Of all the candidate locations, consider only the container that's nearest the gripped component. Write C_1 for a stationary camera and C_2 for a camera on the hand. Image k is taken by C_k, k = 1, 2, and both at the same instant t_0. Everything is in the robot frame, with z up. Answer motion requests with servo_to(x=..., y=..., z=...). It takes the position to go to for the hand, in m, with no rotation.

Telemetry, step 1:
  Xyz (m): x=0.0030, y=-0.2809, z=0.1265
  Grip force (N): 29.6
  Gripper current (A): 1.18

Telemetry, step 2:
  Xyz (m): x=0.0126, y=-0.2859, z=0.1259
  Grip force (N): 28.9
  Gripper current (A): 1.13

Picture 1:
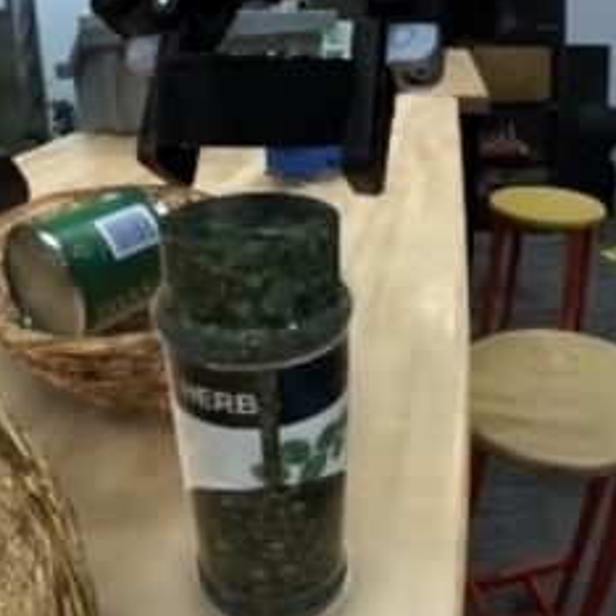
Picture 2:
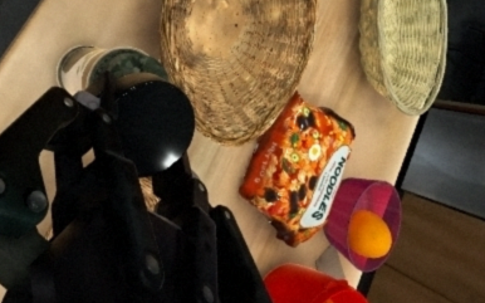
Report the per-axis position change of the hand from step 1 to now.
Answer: x=0.0096, y=-0.0050, z=-0.0006
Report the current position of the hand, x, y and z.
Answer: x=0.0126, y=-0.2859, z=0.1259
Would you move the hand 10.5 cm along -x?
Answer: servo_to(x=-0.0924, y=-0.2859, z=0.1259)
